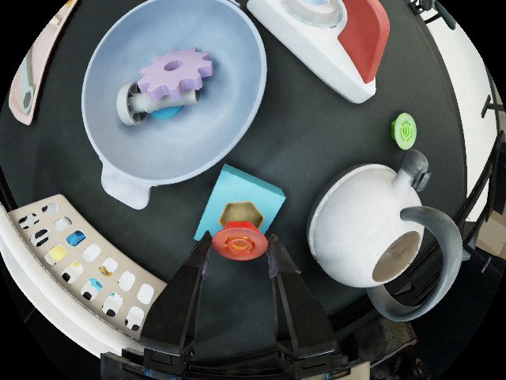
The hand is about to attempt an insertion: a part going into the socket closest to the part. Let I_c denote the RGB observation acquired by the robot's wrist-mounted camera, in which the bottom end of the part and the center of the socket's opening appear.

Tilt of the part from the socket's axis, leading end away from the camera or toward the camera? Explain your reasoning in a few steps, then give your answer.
Leading end at [240, 232]
10 mm back along its center line: [239, 243]
If it were straight, that would be at [240, 240]
The difference has a component of 3.5 px away from the camera
At about 1.21 px/mm, that's 3.5 / 1.21 = 2.9 mm
Its rear end leans asin(2.9 / 10) = 17° that way, so its leading end points toward the camera
Final answer: toward
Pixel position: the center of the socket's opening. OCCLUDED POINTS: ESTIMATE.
[241, 220]
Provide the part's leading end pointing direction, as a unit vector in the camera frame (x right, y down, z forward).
[-0.01, -0.60, 0.80]
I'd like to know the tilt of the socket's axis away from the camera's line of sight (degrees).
30°
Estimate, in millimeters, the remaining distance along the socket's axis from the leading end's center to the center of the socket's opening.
17.4 mm
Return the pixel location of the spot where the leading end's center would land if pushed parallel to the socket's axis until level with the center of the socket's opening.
[240, 220]
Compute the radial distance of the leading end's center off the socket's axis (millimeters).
0.3 mm
